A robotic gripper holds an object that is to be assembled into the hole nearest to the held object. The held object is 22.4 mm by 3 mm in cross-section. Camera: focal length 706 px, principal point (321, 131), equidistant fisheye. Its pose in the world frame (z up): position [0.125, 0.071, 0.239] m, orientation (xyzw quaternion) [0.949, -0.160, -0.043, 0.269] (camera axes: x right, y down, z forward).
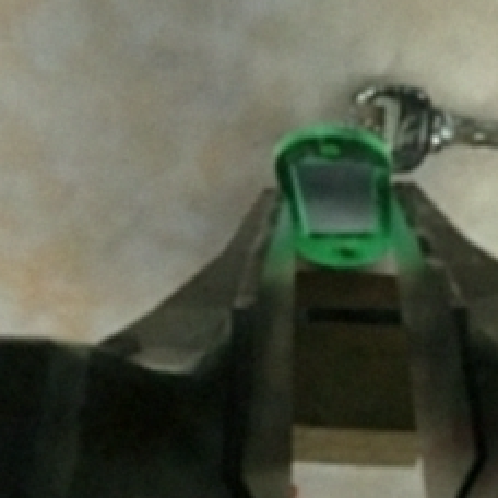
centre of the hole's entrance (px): (353, 316)
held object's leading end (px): (346, 261)
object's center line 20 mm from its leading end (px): (339, 216)
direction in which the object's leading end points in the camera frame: [0.10, 0.63, 0.77]
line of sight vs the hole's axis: 25°
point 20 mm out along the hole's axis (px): (351, 277)
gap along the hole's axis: 11.7 mm
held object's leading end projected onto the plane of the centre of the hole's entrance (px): (347, 284)
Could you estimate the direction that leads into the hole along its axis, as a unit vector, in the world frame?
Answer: [-0.24, -0.92, -0.32]
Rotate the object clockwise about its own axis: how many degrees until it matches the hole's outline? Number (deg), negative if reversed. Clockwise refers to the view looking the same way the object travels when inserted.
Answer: 2
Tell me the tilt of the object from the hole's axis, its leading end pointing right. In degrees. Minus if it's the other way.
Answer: 2
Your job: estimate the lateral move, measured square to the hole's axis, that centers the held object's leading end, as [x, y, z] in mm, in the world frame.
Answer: [0.3, -3.0, 8.2]
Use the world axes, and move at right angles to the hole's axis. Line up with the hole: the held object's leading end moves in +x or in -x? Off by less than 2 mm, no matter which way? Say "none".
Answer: none
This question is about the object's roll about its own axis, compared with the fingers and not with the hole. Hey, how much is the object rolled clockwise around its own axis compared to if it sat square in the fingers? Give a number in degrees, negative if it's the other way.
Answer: 5
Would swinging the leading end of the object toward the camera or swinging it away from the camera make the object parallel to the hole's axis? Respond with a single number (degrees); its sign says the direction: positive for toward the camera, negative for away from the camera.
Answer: 1
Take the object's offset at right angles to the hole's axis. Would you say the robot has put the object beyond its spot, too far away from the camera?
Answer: Yes
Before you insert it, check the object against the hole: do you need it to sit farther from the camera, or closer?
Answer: Closer
